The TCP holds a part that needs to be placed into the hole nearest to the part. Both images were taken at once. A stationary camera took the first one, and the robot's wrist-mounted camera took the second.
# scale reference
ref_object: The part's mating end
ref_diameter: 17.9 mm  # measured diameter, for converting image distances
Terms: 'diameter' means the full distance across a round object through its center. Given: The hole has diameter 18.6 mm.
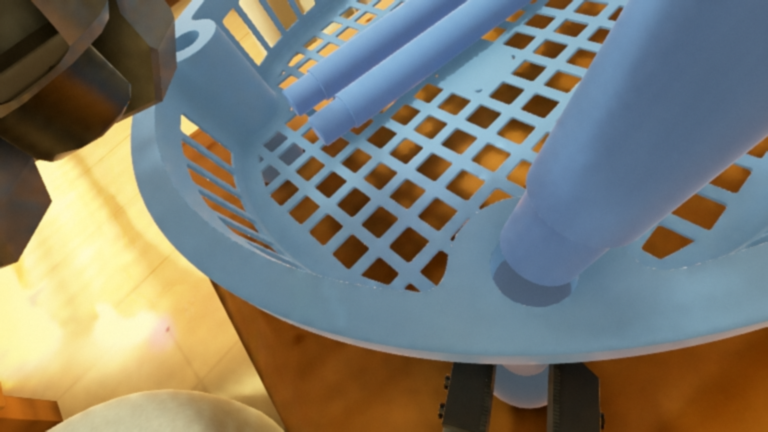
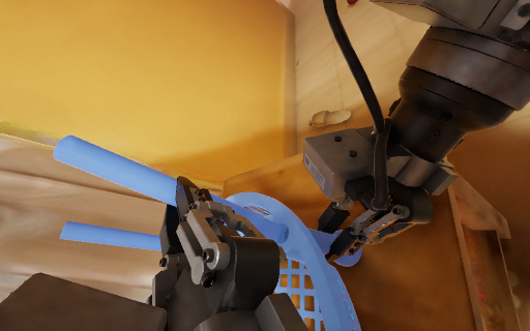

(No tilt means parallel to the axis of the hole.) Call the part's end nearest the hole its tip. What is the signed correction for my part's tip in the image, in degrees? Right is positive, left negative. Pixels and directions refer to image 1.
18.0°
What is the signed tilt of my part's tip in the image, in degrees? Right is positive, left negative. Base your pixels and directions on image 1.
-18.0°
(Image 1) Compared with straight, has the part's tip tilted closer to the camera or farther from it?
Closer to the camera.
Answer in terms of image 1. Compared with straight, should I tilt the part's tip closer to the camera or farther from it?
Farther from the camera.
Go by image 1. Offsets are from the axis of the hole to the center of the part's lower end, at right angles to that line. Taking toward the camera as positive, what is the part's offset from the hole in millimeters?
-2.6 mm
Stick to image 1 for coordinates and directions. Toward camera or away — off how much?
2.6 mm away from the camera.
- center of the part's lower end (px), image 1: (538, 250)
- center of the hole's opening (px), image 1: (533, 266)
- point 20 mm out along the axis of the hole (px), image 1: (539, 221)
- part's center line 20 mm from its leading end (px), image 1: (585, 196)
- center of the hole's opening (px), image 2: (281, 233)
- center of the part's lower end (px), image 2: (277, 233)
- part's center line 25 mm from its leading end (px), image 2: (253, 224)
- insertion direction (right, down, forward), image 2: [0.78, 0.33, 0.54]
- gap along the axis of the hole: 3.3 mm
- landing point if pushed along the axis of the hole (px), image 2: (279, 234)
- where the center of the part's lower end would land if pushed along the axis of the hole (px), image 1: (537, 256)
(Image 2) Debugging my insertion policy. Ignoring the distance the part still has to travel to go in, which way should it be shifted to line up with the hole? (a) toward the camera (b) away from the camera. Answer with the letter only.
a
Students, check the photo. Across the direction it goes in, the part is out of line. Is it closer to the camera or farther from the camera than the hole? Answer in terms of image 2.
Farther
